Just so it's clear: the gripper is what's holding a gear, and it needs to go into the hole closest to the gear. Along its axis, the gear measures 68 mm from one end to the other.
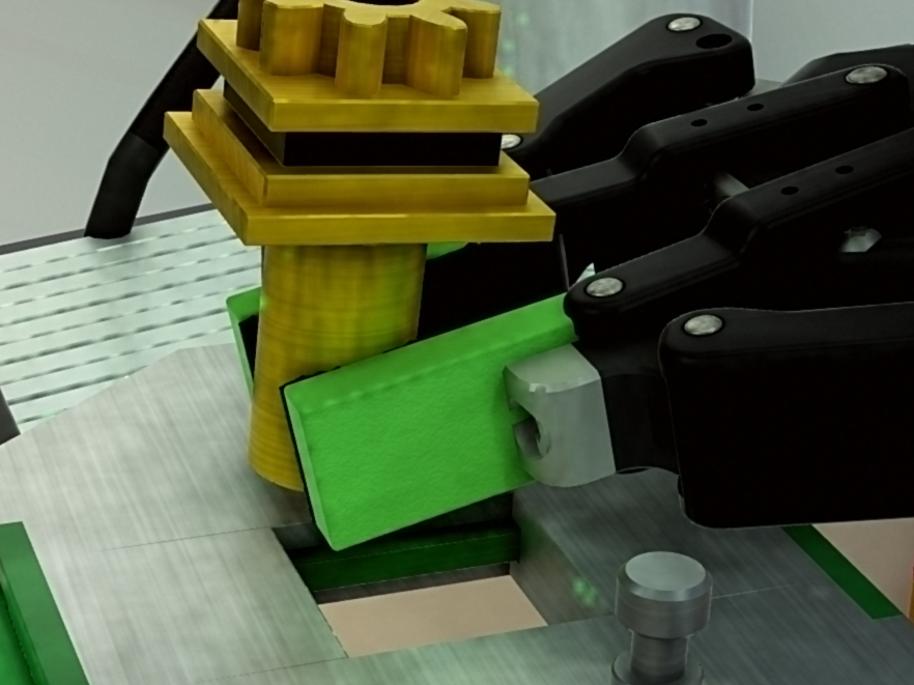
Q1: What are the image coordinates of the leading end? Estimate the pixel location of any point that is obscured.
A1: (324, 462)
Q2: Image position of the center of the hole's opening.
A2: (436, 569)
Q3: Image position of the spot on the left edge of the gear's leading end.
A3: (247, 454)
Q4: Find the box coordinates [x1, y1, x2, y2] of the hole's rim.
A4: [271, 492, 612, 656]
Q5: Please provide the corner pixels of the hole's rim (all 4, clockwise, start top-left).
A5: (271, 527), (513, 492), (612, 613), (349, 656)
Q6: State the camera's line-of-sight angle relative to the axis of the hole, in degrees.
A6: 61°
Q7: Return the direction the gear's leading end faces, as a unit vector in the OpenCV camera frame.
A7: [-0.12, 0.90, 0.43]
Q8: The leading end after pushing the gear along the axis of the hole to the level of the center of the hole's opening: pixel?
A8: (324, 501)
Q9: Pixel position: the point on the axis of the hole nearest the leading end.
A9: (438, 528)
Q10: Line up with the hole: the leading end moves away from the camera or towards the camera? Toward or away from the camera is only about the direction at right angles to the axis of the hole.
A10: towards
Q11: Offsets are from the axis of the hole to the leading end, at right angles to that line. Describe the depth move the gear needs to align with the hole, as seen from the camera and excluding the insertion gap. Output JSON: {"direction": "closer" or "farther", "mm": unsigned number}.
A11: {"direction": "closer", "mm": 19.4}
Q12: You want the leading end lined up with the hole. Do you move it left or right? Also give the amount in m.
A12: right, 0.0159 m
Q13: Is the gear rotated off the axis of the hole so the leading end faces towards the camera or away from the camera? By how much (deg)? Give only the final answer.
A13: towards, 1°
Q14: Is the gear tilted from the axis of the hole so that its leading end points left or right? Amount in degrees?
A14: left, 5°
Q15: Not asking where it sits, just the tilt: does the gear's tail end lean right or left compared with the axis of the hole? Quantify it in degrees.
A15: right, 5°
